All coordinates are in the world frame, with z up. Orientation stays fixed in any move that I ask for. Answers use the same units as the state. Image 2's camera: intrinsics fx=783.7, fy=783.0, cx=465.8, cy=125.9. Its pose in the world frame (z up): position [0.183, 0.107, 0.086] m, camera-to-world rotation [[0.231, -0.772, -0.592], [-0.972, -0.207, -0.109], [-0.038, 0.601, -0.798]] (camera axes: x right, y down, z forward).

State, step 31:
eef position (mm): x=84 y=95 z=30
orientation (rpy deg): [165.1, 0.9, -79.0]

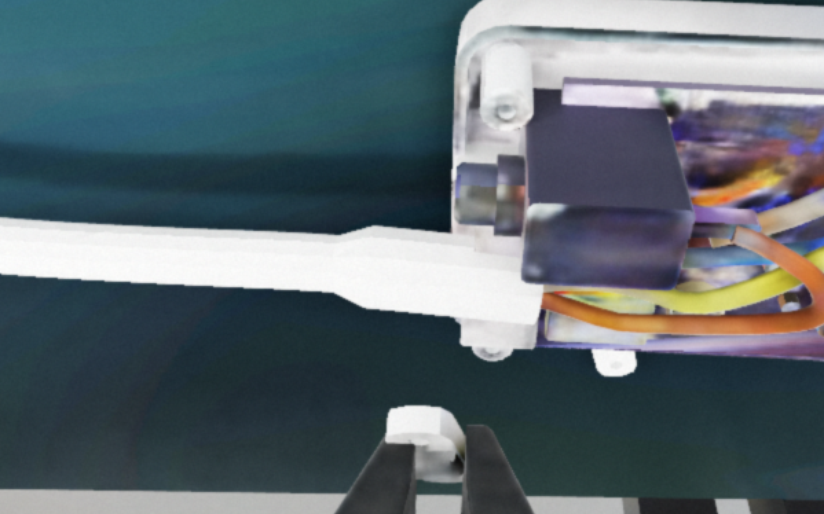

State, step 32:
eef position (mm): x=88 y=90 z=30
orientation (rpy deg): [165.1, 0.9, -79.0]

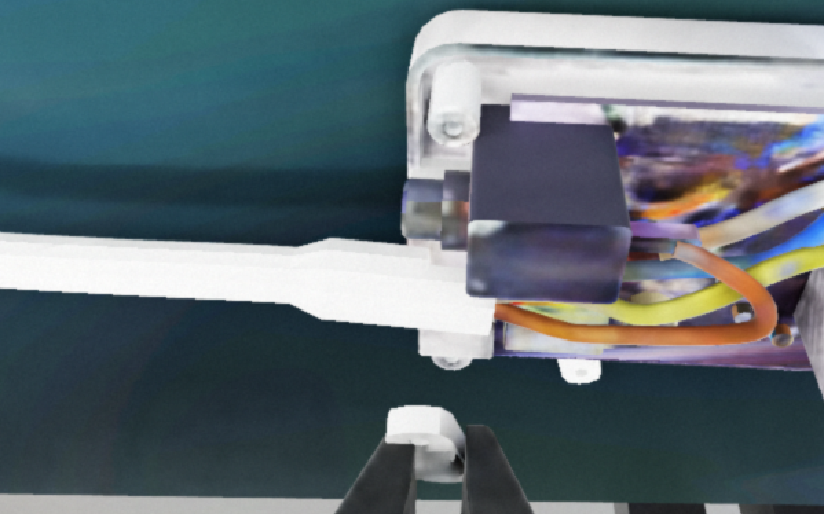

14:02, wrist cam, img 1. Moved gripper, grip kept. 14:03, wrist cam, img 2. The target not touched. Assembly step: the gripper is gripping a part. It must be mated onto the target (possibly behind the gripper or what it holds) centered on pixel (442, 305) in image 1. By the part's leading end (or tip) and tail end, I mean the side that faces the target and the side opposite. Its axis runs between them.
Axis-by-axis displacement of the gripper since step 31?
x=4 y=-5 z=0
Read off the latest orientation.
[165.1, 0.9, -79.0]
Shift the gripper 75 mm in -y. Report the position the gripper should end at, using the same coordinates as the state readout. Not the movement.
x=88 y=15 z=30
